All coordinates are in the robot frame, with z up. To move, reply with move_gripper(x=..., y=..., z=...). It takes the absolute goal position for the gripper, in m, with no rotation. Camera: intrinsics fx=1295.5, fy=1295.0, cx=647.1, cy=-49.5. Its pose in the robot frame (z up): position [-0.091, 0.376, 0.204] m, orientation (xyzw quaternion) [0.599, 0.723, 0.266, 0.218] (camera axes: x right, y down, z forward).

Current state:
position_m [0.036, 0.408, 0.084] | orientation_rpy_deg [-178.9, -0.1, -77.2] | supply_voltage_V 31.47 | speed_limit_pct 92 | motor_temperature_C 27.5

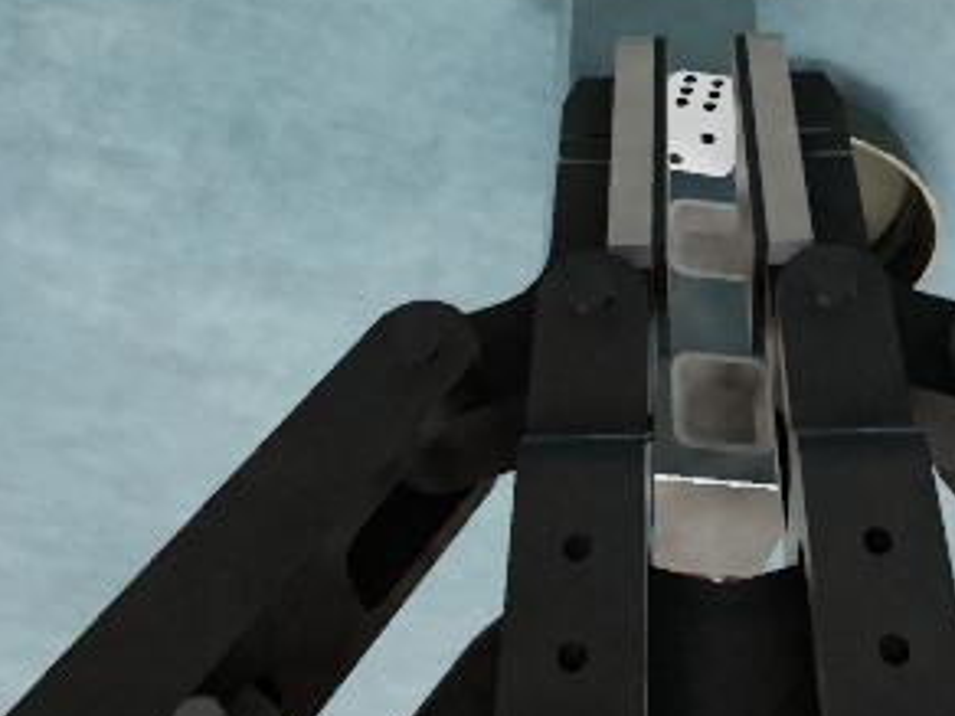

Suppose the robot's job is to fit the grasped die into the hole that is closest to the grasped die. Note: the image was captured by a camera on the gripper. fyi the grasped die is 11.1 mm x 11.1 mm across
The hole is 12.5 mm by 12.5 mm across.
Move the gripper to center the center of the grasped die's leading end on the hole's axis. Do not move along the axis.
move_gripper(x=0.036, y=0.415, z=0.082)
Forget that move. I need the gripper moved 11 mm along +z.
move_gripper(x=0.036, y=0.408, z=0.095)
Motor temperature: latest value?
27.5 C
